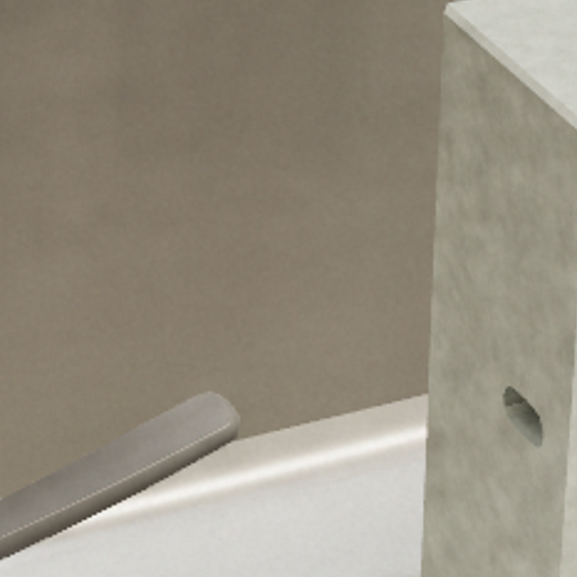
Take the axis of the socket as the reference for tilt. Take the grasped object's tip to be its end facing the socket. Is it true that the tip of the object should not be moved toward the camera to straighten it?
Yes
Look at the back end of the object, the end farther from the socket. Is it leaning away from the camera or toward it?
Away
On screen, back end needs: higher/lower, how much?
Higher, 14°
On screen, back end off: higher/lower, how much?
Lower, 14°
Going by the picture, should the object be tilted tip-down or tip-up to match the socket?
tip-down
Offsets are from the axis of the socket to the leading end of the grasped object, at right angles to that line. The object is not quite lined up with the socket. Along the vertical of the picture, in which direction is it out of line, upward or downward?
Upward
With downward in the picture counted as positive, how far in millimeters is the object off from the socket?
-7.3 mm
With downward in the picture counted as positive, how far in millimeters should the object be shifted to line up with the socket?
+7.3 mm
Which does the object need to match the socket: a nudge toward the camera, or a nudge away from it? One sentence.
It needs a nudge toward the camera.
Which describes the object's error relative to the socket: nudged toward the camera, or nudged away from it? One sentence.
It's nudged away from the camera.
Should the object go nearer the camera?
Yes
